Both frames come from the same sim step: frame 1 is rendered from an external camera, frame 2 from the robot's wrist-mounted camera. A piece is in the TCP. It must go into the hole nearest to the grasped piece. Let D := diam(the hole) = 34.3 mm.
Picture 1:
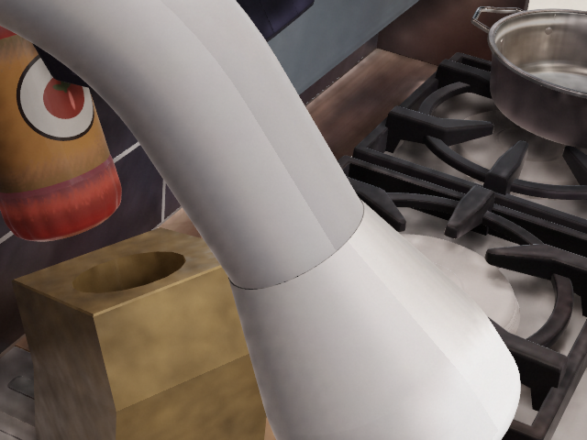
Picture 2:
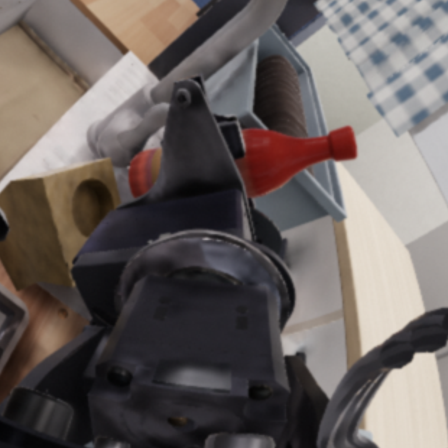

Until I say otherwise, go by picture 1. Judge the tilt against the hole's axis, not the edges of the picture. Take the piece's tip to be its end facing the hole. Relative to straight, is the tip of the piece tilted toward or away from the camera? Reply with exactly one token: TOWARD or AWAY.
AWAY
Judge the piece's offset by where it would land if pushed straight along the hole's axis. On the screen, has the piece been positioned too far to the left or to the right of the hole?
It has been positioned too far to the left.
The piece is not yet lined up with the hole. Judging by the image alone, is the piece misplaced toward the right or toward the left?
Toward the left
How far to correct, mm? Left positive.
-13.2 mm
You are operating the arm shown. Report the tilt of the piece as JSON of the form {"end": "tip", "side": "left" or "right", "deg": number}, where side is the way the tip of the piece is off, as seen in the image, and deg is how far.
{"end": "tip", "side": "right", "deg": 4.4}
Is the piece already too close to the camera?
Yes
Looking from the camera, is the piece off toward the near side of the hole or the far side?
Near side
